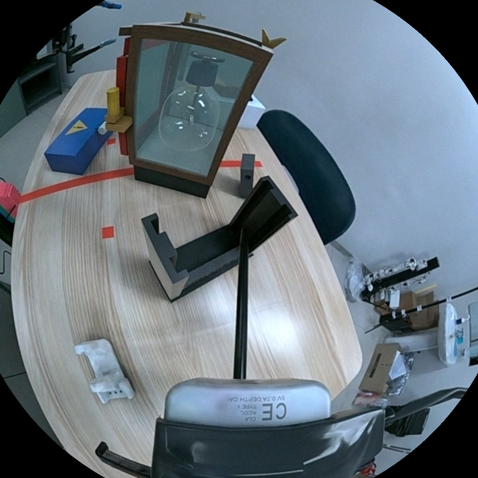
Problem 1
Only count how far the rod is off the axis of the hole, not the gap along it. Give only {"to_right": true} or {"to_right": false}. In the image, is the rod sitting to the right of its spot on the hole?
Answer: {"to_right": true}
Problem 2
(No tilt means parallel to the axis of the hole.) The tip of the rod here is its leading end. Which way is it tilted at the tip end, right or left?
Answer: left
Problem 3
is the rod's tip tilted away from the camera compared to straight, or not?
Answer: yes
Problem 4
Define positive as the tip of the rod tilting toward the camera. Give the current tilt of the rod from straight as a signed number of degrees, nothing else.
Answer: -14
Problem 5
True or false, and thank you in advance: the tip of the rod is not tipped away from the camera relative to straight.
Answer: False
